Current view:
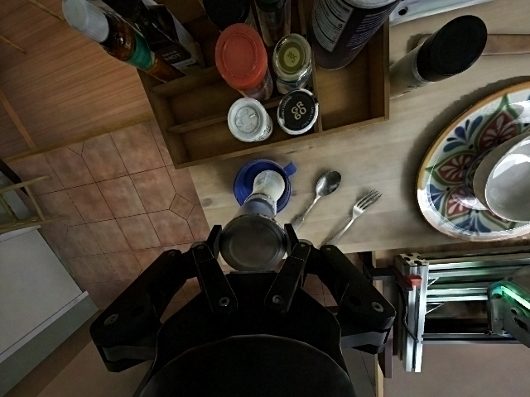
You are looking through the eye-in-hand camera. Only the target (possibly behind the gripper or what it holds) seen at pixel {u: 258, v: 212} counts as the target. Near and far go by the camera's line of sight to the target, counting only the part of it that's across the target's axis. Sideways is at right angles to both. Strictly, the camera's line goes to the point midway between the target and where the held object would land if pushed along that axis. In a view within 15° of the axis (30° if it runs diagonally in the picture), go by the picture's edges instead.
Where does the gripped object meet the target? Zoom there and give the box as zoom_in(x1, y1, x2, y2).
zoom_in(200, 160, 300, 260)
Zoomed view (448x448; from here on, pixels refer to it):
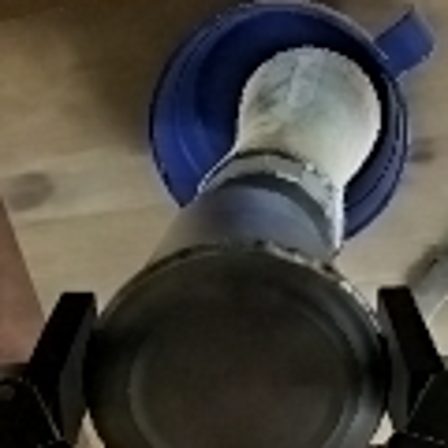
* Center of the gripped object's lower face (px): (242, 264)
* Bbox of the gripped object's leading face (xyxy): [157, 186, 325, 338]
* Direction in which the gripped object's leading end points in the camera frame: [-0.05, -0.30, 0.95]
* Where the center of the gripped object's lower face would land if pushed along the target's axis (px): (246, 253)
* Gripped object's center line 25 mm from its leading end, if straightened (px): (223, 308)
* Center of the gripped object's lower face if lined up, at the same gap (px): (257, 248)
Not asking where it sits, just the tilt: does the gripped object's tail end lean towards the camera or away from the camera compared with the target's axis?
Towards
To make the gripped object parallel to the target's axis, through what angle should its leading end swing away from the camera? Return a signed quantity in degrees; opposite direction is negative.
-5
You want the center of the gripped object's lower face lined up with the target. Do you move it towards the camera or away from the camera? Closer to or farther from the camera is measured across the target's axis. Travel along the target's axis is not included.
Towards
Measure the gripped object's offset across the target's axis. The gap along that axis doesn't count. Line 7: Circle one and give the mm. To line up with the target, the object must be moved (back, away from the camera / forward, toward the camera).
Forward, toward the camera, 7 mm
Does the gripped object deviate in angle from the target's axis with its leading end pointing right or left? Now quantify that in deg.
9° left
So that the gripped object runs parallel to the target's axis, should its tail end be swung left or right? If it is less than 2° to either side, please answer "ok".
Left
